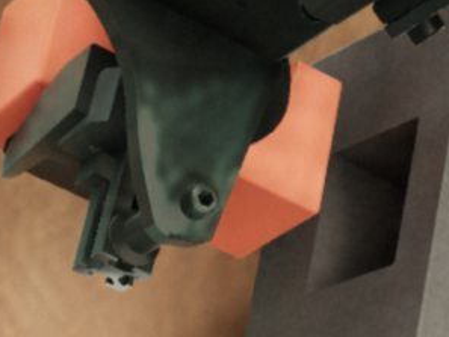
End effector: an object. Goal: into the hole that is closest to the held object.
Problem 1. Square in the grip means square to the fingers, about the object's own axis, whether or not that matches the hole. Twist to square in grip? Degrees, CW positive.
+2°
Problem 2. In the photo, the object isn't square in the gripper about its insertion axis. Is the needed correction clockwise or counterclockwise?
Clockwise
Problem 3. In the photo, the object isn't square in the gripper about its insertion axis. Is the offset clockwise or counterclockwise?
Counterclockwise
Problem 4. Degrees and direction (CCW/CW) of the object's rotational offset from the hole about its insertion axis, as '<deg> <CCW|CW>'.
6 CCW
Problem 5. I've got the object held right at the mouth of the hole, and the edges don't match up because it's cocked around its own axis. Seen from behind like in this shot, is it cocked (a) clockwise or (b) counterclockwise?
b
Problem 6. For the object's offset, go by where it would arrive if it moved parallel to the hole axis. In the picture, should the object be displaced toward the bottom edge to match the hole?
Yes
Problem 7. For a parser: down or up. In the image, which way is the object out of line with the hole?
up
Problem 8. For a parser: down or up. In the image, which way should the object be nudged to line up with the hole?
down
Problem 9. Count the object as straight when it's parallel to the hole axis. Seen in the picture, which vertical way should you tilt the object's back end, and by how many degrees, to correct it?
Down, 2°
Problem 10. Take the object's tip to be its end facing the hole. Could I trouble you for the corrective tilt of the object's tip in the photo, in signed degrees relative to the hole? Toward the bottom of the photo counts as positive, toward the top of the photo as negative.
-2°
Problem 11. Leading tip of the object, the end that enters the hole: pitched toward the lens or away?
Toward the lens
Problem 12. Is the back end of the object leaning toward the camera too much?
No
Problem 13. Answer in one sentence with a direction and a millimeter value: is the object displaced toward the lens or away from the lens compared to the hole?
It is displaced 11.3 mm away from the lens.
